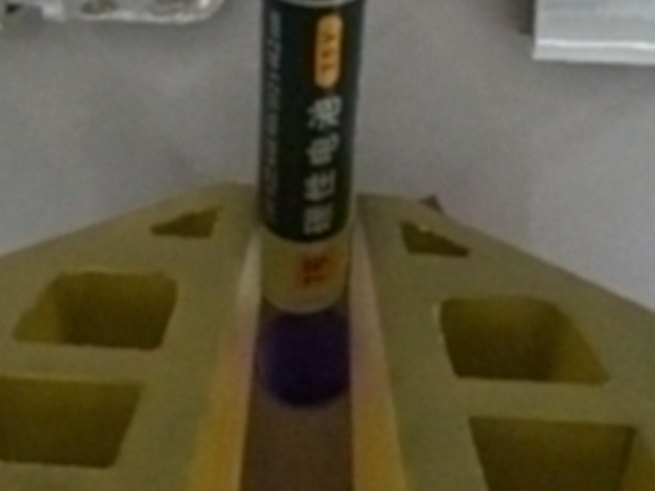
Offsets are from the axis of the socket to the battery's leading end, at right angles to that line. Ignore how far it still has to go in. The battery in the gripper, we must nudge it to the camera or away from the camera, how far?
Away from the camera, 1.8 mm.
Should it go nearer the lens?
No
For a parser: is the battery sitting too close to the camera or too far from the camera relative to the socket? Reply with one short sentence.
It is too close to the camera.
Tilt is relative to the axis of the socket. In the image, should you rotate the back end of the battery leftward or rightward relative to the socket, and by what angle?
Leftward, 7°
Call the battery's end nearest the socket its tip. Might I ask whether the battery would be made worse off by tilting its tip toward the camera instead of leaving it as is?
Yes
